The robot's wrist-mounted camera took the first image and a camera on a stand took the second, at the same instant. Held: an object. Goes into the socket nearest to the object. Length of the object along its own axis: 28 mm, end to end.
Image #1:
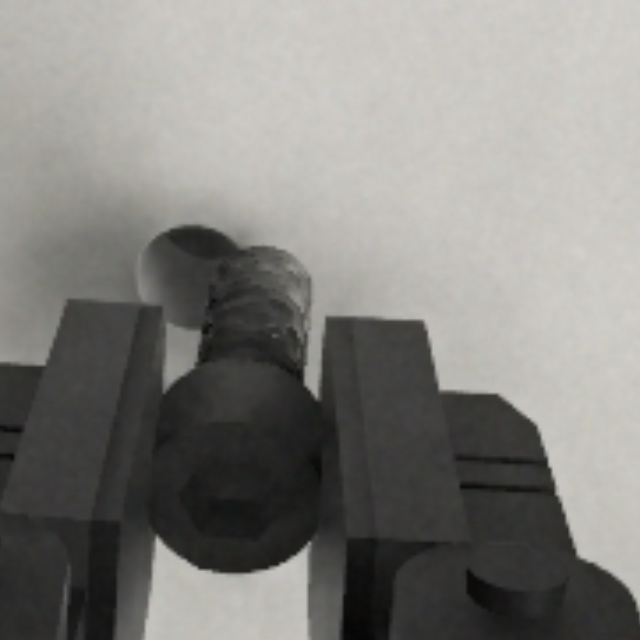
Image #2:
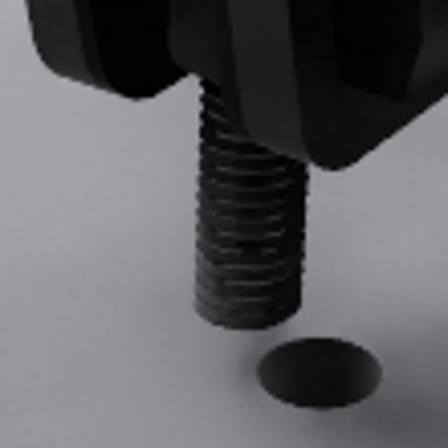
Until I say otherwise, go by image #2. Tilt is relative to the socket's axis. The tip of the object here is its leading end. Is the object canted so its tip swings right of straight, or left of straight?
Left

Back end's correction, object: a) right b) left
b

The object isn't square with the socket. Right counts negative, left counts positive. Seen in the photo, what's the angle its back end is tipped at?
-3°

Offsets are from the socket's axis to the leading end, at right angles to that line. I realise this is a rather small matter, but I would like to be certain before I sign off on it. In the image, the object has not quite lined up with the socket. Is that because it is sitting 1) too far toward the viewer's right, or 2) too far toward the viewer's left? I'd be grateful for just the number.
2

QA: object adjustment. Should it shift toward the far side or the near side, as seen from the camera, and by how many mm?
Near side, 2.6 mm

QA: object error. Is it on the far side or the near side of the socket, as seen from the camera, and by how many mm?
Far side, 2.6 mm

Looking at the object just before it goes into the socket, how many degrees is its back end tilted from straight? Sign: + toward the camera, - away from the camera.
-4°

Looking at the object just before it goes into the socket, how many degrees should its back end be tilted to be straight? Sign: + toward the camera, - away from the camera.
+4°
